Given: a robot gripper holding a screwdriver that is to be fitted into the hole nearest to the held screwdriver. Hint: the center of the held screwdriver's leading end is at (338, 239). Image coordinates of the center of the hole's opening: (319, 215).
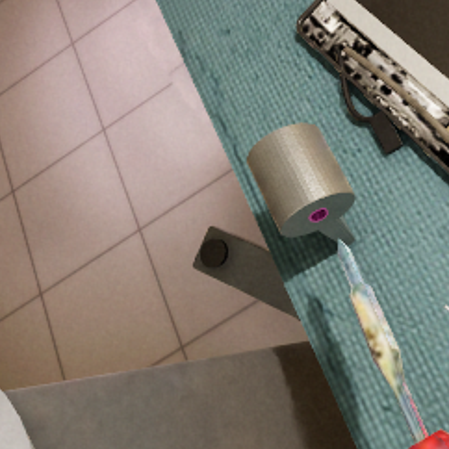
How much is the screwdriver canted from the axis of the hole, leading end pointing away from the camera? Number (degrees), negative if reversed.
5
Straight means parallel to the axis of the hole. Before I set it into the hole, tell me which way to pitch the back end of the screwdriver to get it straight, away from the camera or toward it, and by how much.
Away from the camera by 5°
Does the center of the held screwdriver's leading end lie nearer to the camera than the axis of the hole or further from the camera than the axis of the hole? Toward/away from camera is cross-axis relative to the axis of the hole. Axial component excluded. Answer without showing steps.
Further
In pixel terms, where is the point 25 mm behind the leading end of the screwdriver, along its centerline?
(368, 299)
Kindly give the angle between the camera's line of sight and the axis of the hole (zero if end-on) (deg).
70
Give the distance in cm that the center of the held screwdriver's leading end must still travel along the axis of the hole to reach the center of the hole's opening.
1.1 cm
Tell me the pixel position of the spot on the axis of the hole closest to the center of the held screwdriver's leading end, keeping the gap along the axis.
(331, 240)
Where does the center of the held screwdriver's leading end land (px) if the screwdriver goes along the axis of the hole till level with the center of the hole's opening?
(325, 215)
